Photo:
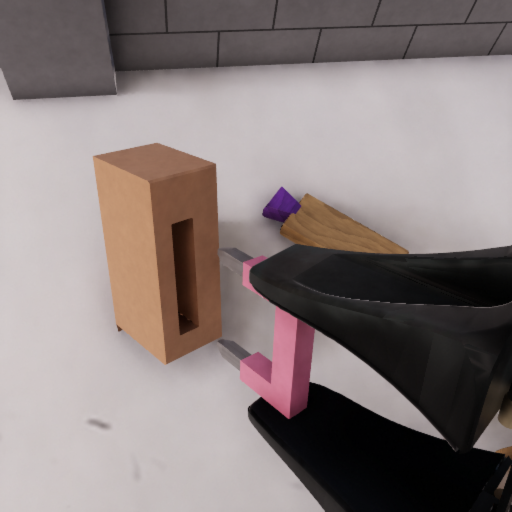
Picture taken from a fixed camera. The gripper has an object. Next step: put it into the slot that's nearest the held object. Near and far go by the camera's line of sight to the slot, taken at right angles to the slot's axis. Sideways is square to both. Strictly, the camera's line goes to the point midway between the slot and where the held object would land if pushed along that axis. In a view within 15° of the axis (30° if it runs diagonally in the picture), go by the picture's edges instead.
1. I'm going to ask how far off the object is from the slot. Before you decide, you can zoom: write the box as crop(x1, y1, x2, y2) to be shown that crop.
crop(130, 130, 350, 350)
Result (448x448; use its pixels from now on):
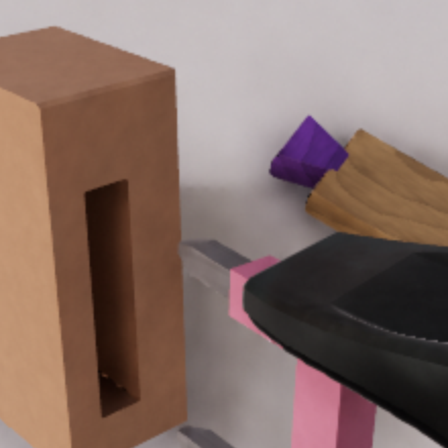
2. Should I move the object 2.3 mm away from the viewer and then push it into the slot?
No. That move goes the wrong way. Move the object 2.3 mm toward the viewer. Then guide it straight in.
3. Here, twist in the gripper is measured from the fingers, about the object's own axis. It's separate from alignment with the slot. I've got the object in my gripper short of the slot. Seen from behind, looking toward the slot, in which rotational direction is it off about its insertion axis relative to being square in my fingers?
Clockwise
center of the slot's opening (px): (114, 303)
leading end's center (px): (182, 343)
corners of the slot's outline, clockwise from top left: (84, 192), (127, 178), (140, 400), (101, 419)
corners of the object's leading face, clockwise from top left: (175, 240), (190, 235), (188, 436), (174, 442)
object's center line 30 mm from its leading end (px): (305, 427)
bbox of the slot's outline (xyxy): [84, 178, 140, 419]
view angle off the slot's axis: 43 deg
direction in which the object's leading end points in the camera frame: [-0.65, -0.36, 0.67]
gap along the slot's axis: 16.6 mm
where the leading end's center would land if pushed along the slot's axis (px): (123, 306)
